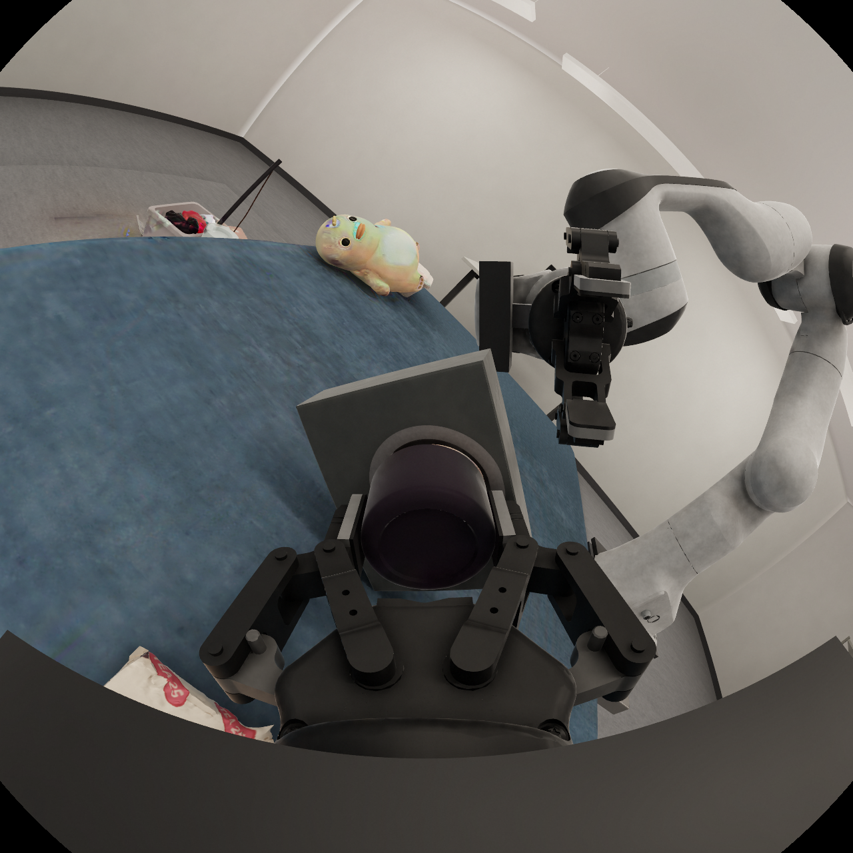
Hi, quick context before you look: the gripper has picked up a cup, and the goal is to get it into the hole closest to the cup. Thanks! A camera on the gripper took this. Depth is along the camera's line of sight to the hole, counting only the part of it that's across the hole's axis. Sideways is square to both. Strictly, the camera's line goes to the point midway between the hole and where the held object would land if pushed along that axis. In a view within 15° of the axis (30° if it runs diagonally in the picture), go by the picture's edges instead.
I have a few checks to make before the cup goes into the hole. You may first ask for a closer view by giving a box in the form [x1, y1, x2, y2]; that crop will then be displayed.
[300, 380, 540, 620]
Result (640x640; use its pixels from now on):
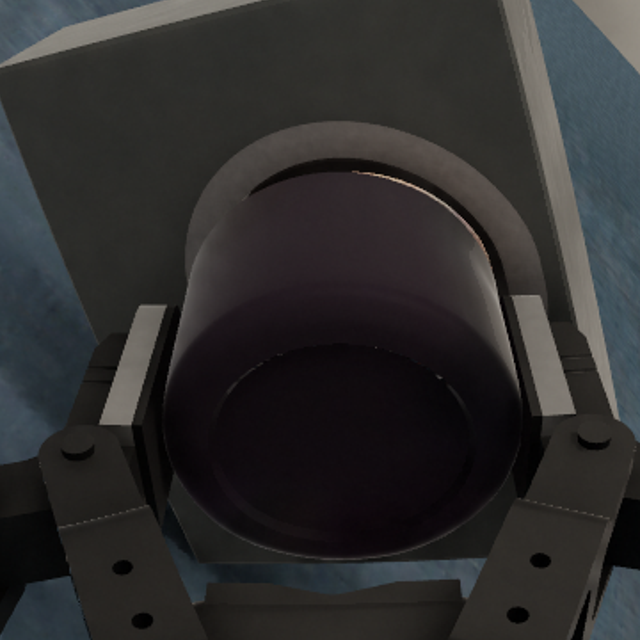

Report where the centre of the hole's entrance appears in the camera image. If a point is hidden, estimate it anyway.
(360, 296)

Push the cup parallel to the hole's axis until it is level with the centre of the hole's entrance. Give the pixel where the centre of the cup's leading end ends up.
(358, 278)

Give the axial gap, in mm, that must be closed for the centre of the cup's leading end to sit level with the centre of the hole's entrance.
10.7 mm

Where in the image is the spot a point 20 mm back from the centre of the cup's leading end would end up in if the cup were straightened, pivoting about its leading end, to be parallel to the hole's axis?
(315, 364)

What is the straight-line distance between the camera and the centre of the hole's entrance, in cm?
20.5 cm

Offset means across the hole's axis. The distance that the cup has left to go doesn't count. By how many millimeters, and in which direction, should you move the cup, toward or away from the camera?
3.8 mm away from the camera

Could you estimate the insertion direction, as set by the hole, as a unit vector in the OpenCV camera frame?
[0.26, -0.36, 0.90]

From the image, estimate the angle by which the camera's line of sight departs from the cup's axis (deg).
32

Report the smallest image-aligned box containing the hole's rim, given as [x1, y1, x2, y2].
[218, 158, 510, 416]

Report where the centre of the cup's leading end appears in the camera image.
(344, 305)

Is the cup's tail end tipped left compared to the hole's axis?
No

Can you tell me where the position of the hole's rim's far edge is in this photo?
(308, 400)

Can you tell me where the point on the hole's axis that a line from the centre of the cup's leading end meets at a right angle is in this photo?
(346, 324)

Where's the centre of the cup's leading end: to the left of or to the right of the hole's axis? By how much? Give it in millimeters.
2.0 mm left

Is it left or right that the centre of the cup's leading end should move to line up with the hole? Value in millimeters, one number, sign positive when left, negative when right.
-2.0
